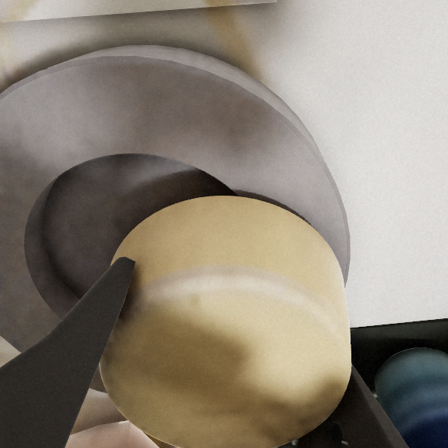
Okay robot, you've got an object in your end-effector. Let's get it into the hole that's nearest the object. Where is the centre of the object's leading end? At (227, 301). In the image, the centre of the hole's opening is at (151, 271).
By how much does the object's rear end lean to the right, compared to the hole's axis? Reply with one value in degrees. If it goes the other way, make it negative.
1
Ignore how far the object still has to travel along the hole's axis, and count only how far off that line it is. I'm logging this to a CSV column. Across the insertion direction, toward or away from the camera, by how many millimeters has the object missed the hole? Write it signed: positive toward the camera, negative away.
-3.1
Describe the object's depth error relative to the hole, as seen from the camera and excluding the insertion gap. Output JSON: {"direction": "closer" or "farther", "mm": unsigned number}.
{"direction": "farther", "mm": 3.1}
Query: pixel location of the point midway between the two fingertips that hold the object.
(233, 326)
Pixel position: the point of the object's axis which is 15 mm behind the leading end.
(226, 340)
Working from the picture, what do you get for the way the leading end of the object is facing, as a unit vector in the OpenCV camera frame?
[-0.02, -0.51, 0.86]
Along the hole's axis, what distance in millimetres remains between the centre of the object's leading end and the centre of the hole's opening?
3.2 mm
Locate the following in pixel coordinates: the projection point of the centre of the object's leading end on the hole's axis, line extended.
(148, 278)
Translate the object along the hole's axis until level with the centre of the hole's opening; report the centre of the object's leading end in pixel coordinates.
(227, 294)
